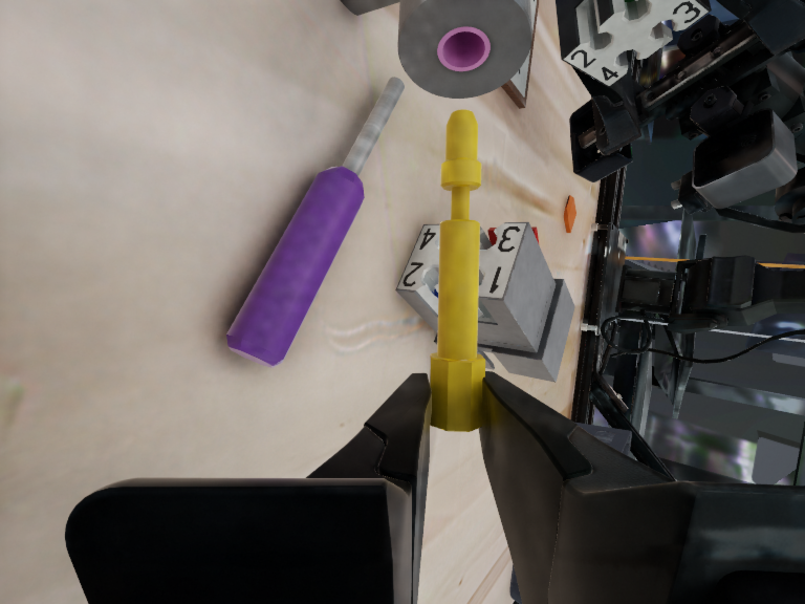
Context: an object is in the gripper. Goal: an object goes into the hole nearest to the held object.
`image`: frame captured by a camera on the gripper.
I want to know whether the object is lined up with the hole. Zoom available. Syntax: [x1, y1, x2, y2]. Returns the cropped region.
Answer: [300, 10, 590, 300]
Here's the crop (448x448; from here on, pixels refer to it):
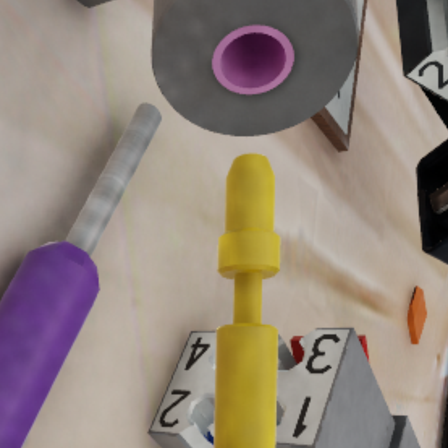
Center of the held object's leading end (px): [250, 158]
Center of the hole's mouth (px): [252, 61]
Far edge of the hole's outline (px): [252, 88]
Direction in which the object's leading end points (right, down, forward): [0.01, -1.00, -0.05]
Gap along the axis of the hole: 20.6 mm
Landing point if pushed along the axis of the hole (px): [250, 53]
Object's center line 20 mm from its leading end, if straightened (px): [250, 273]
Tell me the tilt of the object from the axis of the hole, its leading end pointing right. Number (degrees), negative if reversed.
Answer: 1
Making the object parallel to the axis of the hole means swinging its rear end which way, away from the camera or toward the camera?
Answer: Toward
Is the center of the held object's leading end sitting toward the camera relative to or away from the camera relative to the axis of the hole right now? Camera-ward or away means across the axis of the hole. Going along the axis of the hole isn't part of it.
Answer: Toward
